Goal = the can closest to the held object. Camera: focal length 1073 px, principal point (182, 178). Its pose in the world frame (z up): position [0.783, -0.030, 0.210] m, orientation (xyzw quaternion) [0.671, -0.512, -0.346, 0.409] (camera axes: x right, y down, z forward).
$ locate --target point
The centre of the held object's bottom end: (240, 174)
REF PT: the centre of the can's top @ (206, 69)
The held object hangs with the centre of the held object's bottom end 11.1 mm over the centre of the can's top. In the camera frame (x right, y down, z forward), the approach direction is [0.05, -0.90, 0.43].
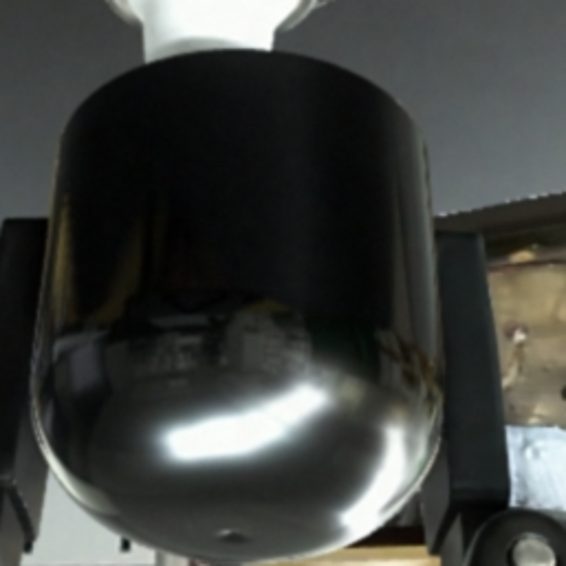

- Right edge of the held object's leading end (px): (425, 180)
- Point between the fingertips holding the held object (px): (237, 243)
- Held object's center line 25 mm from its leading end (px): (237, 327)
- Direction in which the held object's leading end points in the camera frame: [0.05, -0.80, 0.60]
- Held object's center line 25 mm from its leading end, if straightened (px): (236, 342)
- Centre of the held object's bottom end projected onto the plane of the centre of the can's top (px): (242, 107)
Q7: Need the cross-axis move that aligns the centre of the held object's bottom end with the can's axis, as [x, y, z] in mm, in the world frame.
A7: [8.9, 7.8, 0.0]
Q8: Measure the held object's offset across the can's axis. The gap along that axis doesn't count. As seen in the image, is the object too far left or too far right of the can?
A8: Too far right
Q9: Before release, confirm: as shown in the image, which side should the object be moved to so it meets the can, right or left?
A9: Left
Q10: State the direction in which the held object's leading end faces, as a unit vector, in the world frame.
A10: [-0.19, -0.05, -0.98]
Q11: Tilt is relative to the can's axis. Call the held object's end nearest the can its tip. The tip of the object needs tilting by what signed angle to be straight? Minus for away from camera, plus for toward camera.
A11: +12°
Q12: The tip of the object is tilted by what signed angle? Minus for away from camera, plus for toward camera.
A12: -12°
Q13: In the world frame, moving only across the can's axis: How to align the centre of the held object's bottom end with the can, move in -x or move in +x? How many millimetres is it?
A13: 8.9 mm +x
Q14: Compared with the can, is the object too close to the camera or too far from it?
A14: Too far
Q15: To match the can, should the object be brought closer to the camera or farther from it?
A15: Closer
